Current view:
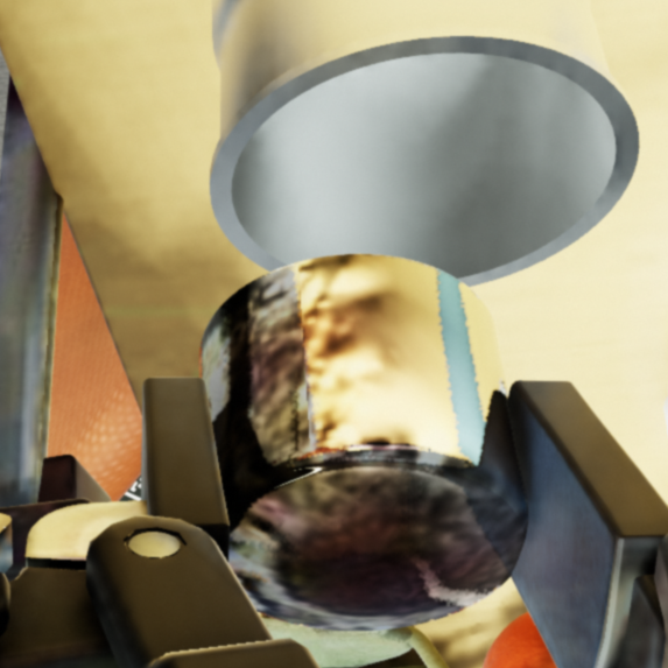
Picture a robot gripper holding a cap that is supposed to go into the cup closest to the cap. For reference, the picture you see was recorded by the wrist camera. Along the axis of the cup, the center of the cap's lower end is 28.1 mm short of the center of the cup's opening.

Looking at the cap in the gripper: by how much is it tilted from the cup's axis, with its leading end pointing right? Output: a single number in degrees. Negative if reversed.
0
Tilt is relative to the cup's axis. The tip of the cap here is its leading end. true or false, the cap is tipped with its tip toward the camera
false
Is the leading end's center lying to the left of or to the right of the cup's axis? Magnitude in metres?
Left, 0.012 m
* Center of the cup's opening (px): (418, 176)
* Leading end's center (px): (346, 351)
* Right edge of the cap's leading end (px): (497, 335)
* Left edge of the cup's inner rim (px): (232, 201)
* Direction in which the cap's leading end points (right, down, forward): [0.05, -0.74, 0.67]
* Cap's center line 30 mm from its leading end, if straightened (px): (367, 573)
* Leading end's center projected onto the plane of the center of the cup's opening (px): (329, 177)
